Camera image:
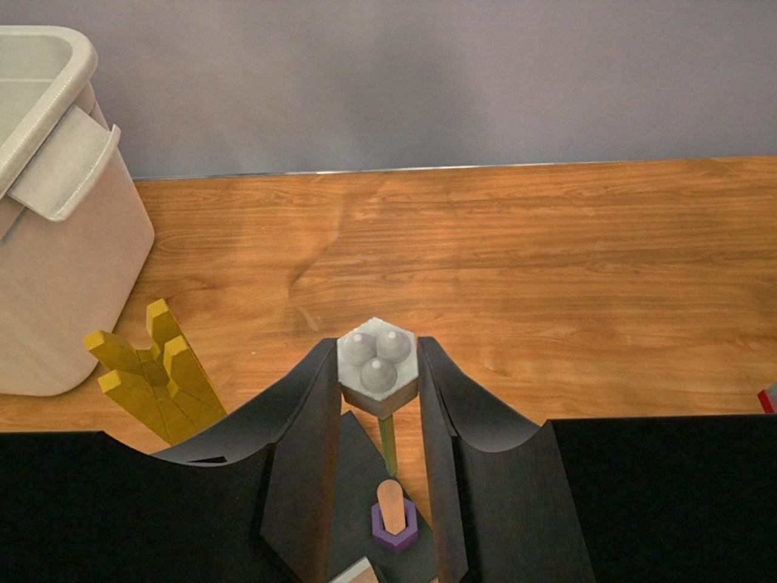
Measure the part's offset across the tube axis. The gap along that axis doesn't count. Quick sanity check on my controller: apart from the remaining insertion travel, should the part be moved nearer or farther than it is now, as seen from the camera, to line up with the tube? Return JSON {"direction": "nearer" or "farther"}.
{"direction": "nearer"}
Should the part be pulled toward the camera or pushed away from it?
pulled
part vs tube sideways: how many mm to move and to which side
3 mm, left
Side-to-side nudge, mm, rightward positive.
-3 mm
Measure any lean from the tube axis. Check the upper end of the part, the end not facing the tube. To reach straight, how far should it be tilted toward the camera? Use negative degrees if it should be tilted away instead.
-7°
